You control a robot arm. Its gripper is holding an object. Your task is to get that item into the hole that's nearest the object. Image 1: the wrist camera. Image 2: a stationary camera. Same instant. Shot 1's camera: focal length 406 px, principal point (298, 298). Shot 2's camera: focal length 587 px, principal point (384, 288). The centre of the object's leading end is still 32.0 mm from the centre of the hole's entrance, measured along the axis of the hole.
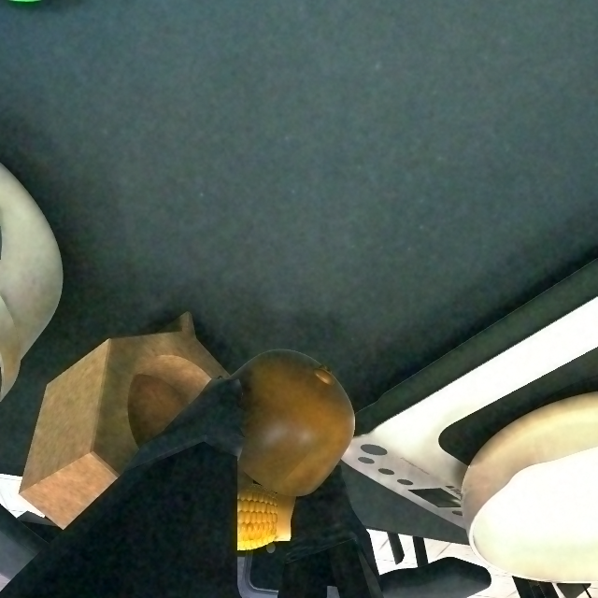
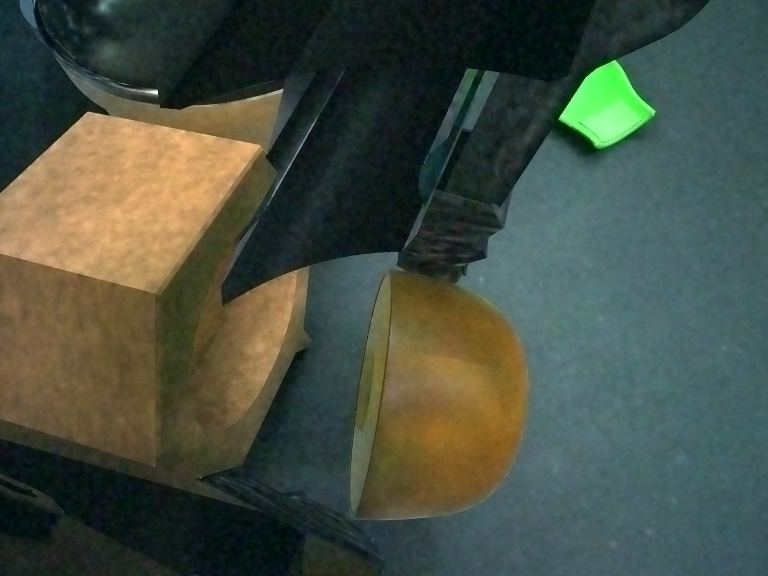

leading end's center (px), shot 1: (267, 435)
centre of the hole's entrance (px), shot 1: (187, 415)
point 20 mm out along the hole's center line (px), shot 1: (224, 394)
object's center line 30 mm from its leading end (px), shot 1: (327, 374)
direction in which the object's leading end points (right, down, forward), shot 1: [-0.64, 0.72, 0.27]
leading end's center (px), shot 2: (362, 387)
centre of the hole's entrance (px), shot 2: (251, 323)
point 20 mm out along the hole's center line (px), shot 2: (334, 345)
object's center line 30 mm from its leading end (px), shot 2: (516, 410)
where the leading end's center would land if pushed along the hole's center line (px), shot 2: (207, 345)
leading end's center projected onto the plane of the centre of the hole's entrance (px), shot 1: (200, 466)
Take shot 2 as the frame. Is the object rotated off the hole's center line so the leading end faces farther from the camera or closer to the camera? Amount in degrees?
closer, 16°
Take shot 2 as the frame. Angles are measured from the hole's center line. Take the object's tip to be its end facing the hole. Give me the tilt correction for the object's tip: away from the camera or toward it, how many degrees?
Away from the camera, 16°
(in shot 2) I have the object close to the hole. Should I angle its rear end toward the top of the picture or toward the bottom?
Bottom
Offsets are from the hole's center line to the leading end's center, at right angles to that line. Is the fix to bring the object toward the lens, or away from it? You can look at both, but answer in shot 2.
Away from the lens, 17.9 mm.
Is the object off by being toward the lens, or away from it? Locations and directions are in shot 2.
Toward the lens, 17.9 mm.
